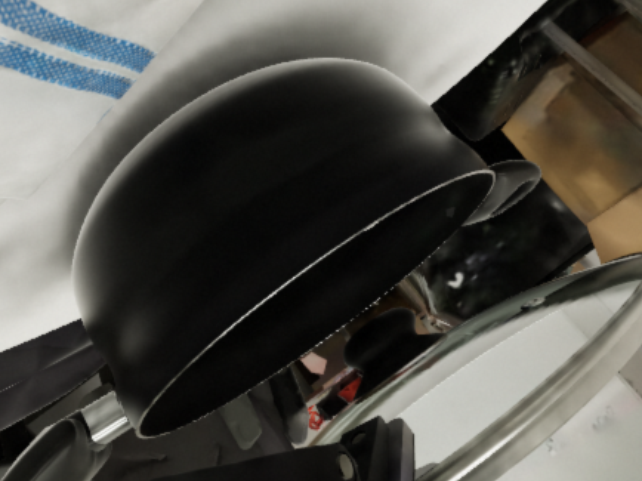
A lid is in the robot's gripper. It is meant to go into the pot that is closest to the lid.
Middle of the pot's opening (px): (331, 309)
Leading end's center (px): (368, 322)
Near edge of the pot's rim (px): (296, 273)
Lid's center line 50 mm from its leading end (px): (427, 404)
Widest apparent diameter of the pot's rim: 435 px
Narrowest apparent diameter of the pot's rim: 70 px
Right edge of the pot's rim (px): (487, 194)
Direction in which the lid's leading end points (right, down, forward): [-0.56, -0.77, 0.31]
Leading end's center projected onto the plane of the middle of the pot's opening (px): (345, 290)
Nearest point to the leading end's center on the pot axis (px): (352, 338)

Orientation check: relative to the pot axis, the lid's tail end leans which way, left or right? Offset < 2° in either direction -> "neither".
neither

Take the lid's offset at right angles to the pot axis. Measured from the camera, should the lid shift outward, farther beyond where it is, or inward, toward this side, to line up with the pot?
Outward
